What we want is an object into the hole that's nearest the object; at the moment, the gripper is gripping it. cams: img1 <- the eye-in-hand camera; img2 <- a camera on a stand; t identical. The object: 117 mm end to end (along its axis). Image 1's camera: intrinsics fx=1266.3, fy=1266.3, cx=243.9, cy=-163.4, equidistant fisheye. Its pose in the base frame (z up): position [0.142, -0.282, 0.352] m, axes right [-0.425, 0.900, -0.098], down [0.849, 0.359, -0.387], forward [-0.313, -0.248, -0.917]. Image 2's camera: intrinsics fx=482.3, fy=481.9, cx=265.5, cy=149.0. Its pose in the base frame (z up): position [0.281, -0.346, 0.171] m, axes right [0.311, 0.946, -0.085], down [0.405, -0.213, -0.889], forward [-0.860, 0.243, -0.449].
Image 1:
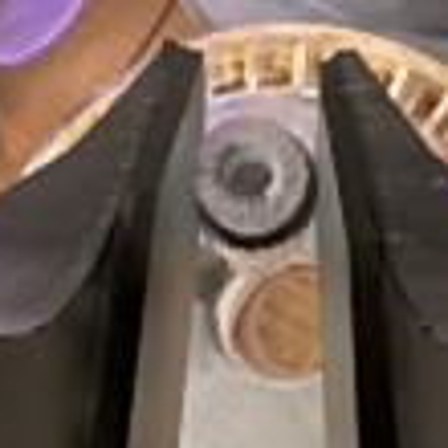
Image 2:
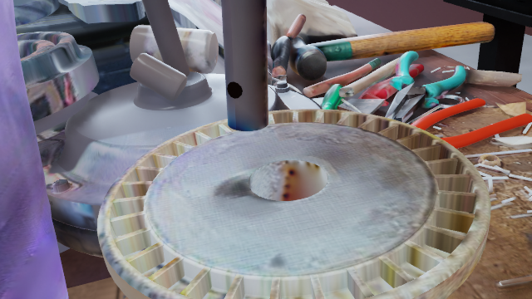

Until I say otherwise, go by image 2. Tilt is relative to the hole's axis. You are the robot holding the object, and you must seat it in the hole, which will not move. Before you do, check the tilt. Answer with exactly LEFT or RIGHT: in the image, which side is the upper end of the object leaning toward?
RIGHT

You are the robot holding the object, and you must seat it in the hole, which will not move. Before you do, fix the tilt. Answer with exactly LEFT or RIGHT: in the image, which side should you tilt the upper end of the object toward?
LEFT

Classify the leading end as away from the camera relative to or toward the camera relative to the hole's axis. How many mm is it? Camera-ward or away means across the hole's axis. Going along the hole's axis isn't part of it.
away, 8.6 mm

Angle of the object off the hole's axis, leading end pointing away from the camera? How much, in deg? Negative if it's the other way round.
-2

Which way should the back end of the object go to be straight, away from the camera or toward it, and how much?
Toward the camera, 2 degrees.

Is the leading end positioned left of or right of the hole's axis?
left

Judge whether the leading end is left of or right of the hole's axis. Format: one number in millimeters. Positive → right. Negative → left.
-11.8
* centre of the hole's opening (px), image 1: (281,318)
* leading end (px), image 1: (258,244)
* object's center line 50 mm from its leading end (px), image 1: (256,223)
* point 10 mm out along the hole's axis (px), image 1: (278,317)
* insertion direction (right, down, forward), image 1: [0.10, 0.39, 0.92]
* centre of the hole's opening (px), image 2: (287,179)
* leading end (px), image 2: (248,124)
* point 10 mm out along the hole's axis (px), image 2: (285,153)
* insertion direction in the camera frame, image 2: [0.09, 0.89, 0.45]
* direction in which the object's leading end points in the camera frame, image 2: [0.02, 0.91, 0.41]
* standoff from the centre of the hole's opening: 18.0 mm
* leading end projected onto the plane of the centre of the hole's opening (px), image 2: (253,170)
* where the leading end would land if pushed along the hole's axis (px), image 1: (266,250)
